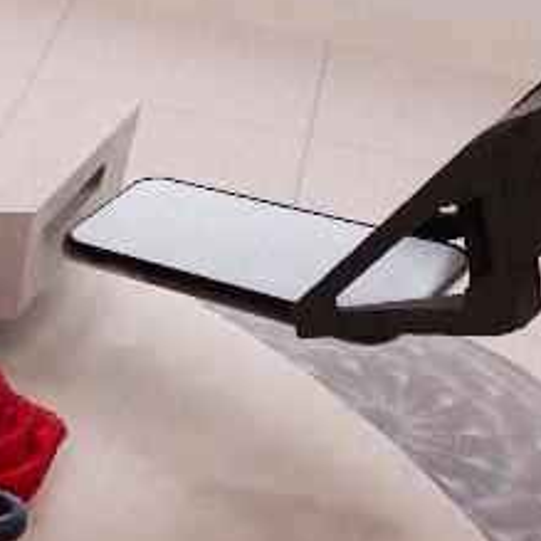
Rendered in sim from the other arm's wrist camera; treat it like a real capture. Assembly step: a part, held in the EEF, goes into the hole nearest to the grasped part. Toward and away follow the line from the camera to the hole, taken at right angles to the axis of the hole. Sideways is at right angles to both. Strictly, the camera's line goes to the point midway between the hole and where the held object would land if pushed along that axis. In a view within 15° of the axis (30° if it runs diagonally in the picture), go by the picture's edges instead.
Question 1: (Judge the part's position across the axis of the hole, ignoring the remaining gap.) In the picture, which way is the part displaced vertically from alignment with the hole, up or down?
Down

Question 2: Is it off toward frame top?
No

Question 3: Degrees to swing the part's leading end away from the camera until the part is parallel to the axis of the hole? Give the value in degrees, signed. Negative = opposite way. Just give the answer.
-7.7

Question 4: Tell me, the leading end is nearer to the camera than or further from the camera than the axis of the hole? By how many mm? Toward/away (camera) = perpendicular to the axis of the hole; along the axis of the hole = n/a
Unclear from this view: somewhere between 3 mm nearer and 16 mm further. A closer look or another angle would help.

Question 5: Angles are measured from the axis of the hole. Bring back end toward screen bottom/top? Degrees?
Toward screen top, 10.6°

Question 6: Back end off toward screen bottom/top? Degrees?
Toward screen bottom, 10.6°
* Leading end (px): (96, 212)
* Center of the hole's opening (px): (72, 206)
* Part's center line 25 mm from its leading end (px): (142, 224)
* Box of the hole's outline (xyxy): [37, 160, 106, 255]
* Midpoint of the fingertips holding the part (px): (345, 276)
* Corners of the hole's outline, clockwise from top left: (106, 160), (100, 186), (37, 255), (41, 229)
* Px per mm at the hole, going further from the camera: 0.6
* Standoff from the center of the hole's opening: 12 mm
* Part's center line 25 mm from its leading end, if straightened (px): (149, 212)
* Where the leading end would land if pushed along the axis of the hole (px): (73, 212)
